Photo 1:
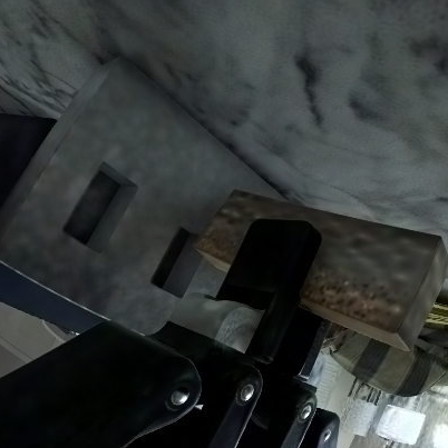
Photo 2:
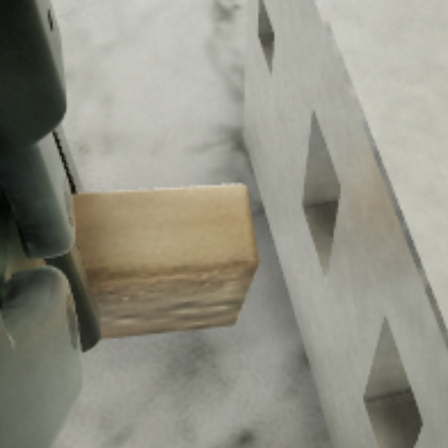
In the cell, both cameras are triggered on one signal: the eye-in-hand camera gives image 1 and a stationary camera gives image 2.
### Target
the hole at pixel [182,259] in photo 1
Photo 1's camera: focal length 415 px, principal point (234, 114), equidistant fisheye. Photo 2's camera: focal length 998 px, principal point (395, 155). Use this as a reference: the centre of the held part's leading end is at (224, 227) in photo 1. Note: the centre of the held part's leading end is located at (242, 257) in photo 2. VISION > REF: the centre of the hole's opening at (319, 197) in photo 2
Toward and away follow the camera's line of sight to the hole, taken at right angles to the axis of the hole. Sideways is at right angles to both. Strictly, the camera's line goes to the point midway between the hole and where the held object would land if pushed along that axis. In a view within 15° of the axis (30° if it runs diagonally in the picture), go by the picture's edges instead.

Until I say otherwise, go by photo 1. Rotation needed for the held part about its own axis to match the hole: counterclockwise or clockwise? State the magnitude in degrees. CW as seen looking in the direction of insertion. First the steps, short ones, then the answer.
Across its leading end, its midline runs from (203, 256) to (244, 200)
Matched to the hole, that would run from (206, 258) to (242, 197)
So it's rolled about 8° clockwise
=> 8° counterclockwise
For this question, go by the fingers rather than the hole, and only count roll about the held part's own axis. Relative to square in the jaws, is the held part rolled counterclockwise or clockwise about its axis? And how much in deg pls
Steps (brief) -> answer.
Across its leading end, its midline runs from (203, 256) to (244, 200)
Square in the fingers, that would run from (204, 257) to (243, 198)
So it's rolled about 4° clockwise
=> 4° clockwise
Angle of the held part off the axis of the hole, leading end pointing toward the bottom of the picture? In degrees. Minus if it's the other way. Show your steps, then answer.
Leading end at (224, 227)
50 mm back along its center line: (342, 270)
If it were straight, that would be at (346, 246)
The difference has a component of 24.0 px toward the bottom of the picture
At about 3.82 px/mm, that's 24.0 / 3.82 = 6.3 mm
Its rear end leans asin(6.3 / 50) = 7° that way, so its leading end points toward the top of the picture
=> -7
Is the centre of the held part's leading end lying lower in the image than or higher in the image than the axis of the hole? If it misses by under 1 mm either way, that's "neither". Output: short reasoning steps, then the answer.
Leading end at (224, 227), hole at (182, 259)
Gap along the axis ≈ 11.6 mm
Pushed straight in, it lands at (204, 224)
Its miss has a component of 39.8 px toward the top of the picture
Scale that way ≈ 2.74 px/mm
Offset = 39.8 / 2.74 = 14.5 mm
=> Higher
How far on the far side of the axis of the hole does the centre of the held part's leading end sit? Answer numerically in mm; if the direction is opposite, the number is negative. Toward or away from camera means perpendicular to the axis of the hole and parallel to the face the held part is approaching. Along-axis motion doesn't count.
5.6
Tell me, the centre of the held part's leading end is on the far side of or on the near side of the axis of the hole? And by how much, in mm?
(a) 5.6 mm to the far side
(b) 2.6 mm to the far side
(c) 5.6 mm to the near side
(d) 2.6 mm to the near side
a
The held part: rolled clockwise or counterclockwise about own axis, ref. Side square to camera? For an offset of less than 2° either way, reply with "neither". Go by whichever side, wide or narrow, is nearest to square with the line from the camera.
Clockwise
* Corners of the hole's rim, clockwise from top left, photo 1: (183, 218), (212, 238), (181, 299), (149, 282)
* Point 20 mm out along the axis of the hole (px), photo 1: (217, 270)
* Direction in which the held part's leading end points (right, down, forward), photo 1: [-0.62, -0.03, 0.78]
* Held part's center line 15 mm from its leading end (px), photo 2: (148, 264)
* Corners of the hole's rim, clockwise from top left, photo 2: (312, 105), (341, 187), (326, 282), (301, 205)
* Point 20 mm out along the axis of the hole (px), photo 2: (190, 220)
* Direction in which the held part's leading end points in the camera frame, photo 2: [0.94, -0.04, 0.35]
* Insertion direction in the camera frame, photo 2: [0.94, -0.16, 0.29]
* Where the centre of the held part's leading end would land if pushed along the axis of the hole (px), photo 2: (310, 244)
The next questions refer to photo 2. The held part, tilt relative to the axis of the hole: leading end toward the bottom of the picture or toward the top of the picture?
Down
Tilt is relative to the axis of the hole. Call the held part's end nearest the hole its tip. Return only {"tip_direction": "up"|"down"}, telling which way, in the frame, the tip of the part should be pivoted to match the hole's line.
{"tip_direction": "up"}
